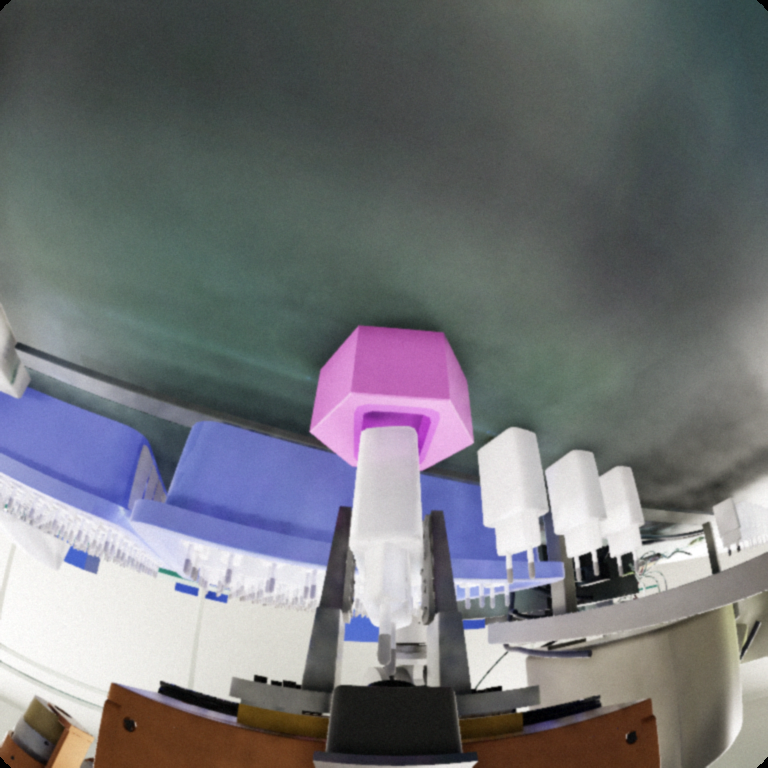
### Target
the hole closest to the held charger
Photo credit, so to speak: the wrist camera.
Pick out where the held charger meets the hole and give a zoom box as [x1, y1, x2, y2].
[170, 330, 600, 760]
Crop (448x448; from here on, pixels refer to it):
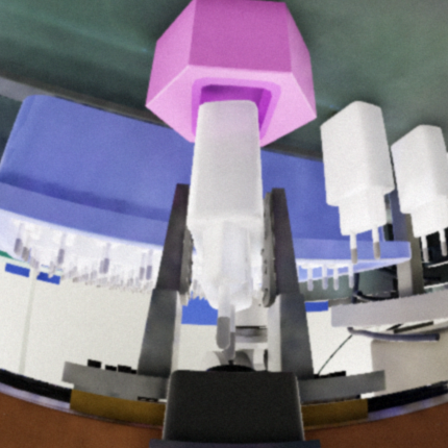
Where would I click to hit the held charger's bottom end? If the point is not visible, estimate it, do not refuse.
(230, 133)
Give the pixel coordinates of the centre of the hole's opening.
(232, 113)
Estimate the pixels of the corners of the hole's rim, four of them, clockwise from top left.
(199, 83), (274, 88), (257, 137), (197, 133)
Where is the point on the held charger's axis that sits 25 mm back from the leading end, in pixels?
(230, 179)
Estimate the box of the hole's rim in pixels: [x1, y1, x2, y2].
[197, 83, 274, 137]
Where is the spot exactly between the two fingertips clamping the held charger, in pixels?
(229, 199)
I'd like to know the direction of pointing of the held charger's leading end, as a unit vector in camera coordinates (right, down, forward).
[0.03, -0.57, 0.82]
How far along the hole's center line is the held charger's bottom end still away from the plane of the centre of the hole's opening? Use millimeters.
6 mm
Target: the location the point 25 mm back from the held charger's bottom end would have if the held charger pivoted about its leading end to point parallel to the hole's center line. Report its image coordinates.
(229, 187)
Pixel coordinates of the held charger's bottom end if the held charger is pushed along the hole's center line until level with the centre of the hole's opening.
(231, 120)
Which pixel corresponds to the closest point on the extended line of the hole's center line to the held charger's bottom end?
(231, 127)
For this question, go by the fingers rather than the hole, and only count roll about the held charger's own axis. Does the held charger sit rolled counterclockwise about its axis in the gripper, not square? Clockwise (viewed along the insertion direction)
Yes
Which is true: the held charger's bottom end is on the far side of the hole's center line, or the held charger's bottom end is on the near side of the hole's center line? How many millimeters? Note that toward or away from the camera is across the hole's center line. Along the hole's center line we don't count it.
6 mm to the far side
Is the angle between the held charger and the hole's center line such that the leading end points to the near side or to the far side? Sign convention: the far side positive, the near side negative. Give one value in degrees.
18
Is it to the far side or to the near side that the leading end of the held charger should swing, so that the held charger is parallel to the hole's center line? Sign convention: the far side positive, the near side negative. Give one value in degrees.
-18
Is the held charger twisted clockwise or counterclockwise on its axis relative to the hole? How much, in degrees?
11 degrees counterclockwise
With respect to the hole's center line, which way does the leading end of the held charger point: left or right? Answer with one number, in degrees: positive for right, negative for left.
-1
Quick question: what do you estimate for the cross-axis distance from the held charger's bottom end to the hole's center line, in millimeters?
6
